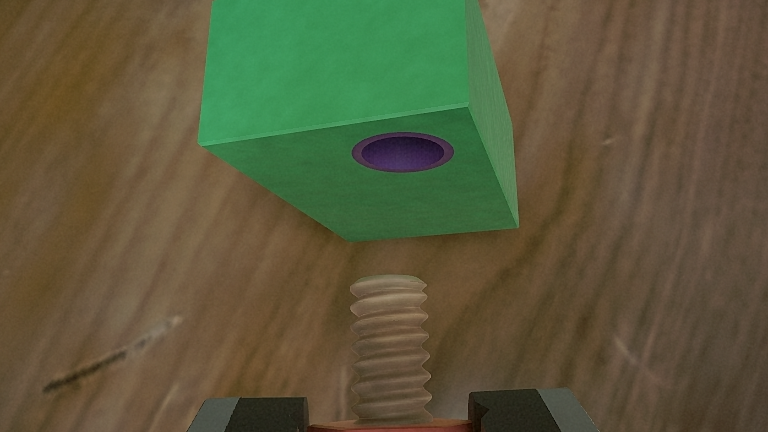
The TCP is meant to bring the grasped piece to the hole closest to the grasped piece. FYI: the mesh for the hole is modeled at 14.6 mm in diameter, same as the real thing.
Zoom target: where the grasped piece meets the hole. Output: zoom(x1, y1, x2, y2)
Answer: zoom(130, 2, 560, 432)
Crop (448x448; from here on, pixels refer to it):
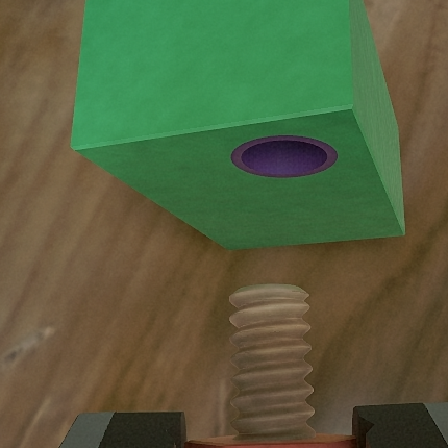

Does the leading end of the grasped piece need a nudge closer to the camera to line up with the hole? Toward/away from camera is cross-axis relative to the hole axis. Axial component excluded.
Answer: no

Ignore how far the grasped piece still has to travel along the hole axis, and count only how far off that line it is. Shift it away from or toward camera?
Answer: Away

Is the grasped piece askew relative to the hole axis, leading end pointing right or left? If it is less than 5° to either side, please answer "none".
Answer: none

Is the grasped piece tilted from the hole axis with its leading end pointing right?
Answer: no

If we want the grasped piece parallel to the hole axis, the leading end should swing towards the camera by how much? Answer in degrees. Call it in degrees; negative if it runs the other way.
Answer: -1
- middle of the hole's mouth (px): x=284, y=158
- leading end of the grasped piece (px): x=269, y=289
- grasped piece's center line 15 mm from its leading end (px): x=271, y=391
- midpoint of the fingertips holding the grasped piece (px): x=269, y=446
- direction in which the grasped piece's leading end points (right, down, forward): [-0.02, -0.96, 0.28]
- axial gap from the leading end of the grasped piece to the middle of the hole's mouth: 23 mm
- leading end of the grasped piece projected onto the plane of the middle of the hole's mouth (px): x=269, y=150
